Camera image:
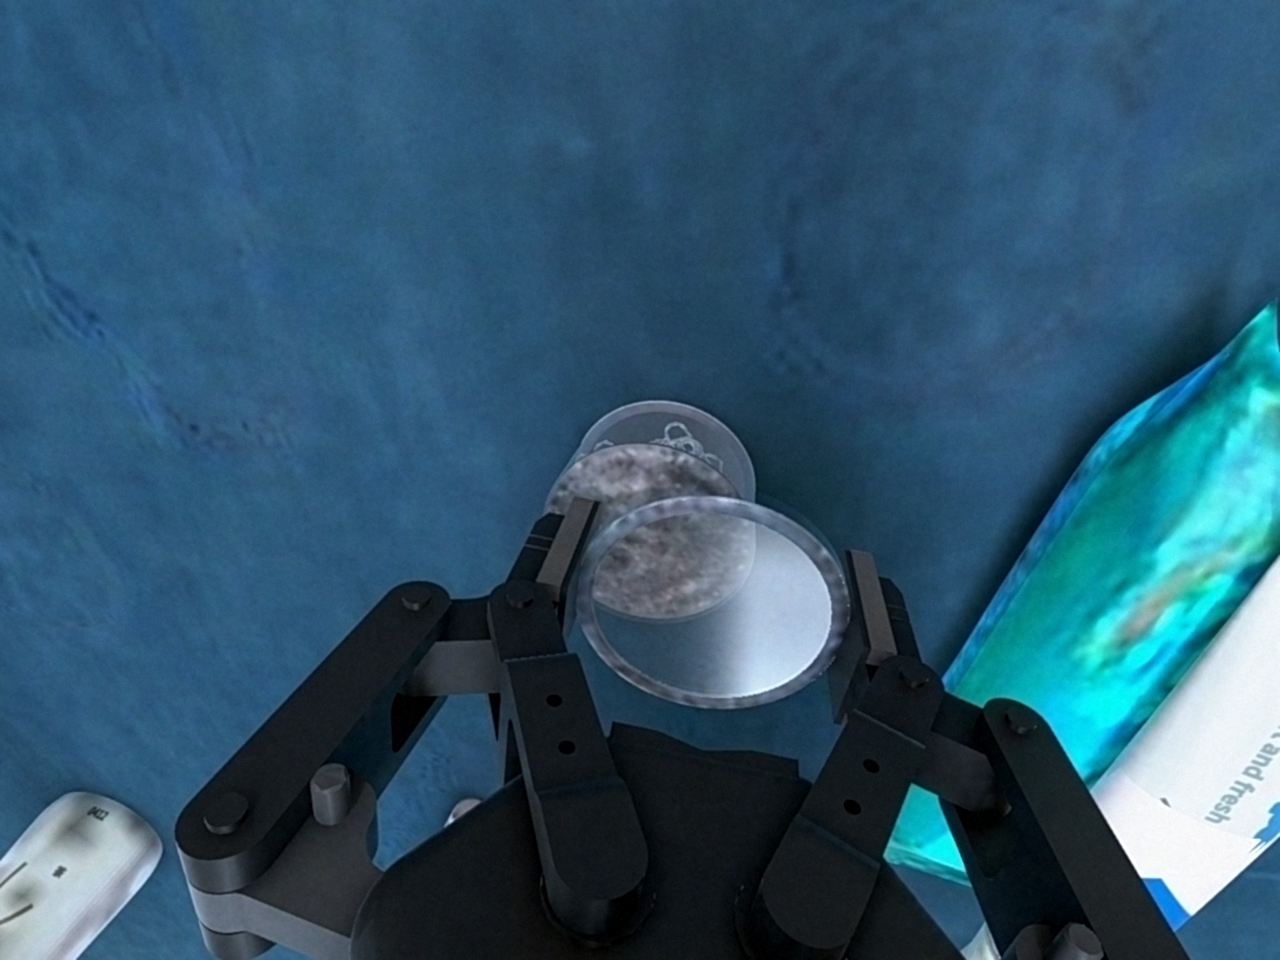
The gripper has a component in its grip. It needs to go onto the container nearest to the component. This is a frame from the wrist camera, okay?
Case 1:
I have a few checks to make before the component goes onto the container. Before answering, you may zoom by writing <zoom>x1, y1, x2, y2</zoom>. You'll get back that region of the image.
<zoom>320, 200, 1010, 890</zoom>
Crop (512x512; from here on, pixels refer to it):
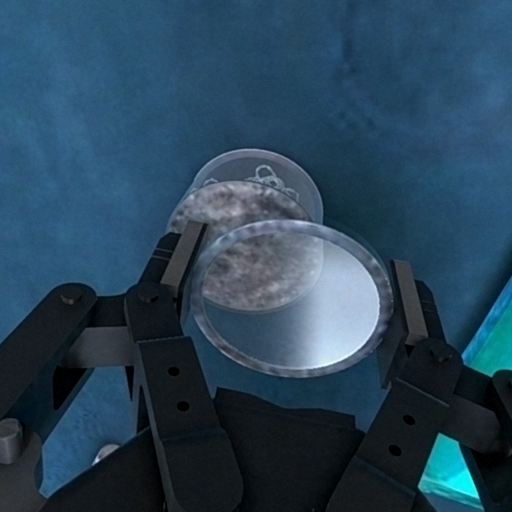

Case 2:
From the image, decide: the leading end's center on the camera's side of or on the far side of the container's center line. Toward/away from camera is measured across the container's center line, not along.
camera's side

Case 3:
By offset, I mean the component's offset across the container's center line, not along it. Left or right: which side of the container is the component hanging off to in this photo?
right

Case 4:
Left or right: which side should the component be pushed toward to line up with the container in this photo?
left

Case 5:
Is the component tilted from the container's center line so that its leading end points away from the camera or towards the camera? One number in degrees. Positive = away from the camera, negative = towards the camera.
-1

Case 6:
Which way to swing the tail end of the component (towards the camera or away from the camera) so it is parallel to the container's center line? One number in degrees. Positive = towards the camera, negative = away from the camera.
1

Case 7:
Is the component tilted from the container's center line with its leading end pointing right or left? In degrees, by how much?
1 degree left
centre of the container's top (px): (243, 250)
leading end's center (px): (289, 293)
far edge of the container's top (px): (231, 309)
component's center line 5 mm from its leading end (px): (288, 304)
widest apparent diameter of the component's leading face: 198 px
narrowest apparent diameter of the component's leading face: 152 px
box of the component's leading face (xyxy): [194, 209, 390, 363]
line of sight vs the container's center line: 36 degrees
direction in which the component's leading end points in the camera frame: [0.15, -0.51, 0.84]
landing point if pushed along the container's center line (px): (297, 239)
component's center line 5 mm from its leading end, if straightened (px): (287, 303)
